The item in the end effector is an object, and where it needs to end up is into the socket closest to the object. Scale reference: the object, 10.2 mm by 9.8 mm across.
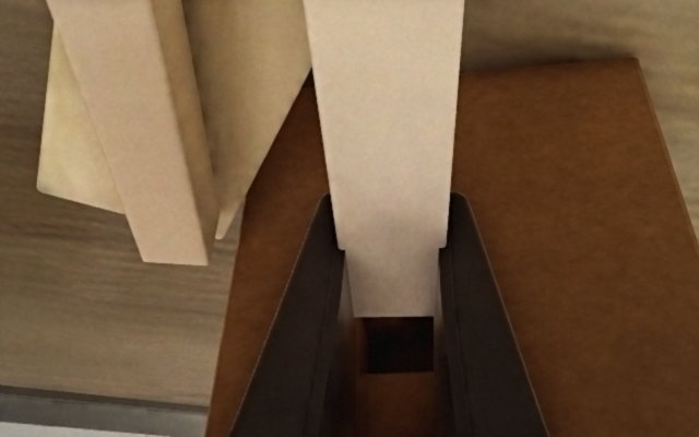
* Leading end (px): (394, 280)
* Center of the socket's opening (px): (399, 326)
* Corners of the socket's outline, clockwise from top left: (350, 285), (449, 280), (454, 371), (346, 374)
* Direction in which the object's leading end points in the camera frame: [0.07, 0.61, 0.79]
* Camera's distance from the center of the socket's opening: 9.0 cm
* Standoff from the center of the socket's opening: 14.6 mm
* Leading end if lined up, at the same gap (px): (387, 267)
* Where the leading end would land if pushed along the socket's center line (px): (406, 338)
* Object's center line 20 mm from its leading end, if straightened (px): (370, 164)
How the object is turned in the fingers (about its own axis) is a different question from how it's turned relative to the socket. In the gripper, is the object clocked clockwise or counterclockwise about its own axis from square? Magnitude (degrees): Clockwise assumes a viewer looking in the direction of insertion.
1.3° counterclockwise
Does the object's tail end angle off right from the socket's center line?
Yes
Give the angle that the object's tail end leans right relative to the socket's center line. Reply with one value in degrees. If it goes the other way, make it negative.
5.2
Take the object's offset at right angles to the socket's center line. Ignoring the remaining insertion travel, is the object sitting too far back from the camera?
No.
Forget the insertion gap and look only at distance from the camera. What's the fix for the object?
Move it away from the camera.
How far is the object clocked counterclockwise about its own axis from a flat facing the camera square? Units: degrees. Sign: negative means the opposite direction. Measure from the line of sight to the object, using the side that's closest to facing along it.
-1.1
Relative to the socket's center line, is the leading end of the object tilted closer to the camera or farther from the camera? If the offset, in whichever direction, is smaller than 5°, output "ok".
ok
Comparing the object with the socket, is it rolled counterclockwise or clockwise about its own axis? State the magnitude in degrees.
0.7° counterclockwise
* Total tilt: 5.2°
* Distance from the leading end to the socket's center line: 2.0 mm
